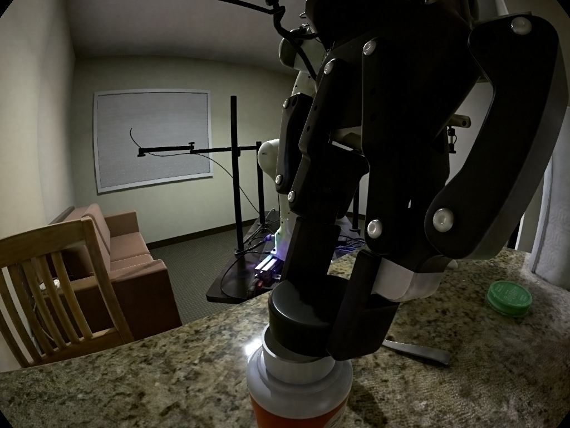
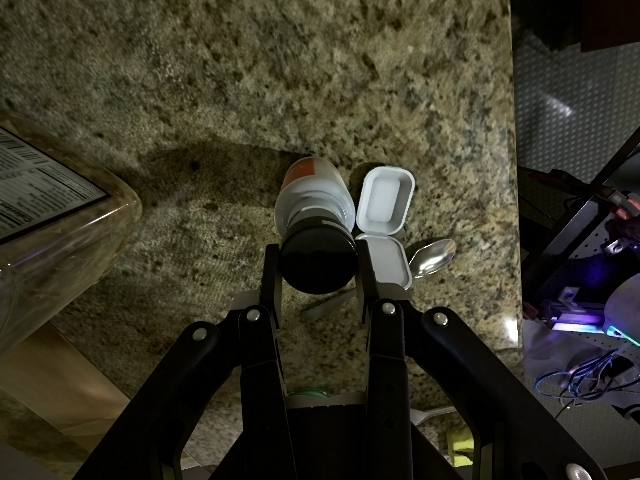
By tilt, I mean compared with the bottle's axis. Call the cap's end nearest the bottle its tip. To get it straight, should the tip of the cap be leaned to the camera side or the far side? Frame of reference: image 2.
Lean it 2° to the far side.
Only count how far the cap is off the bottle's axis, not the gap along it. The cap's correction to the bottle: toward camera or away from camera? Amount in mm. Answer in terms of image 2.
Toward camera, 8 mm.
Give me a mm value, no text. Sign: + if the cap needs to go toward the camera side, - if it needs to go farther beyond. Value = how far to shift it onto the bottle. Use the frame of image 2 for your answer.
8
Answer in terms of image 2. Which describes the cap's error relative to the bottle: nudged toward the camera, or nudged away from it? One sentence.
It's nudged away from the camera.
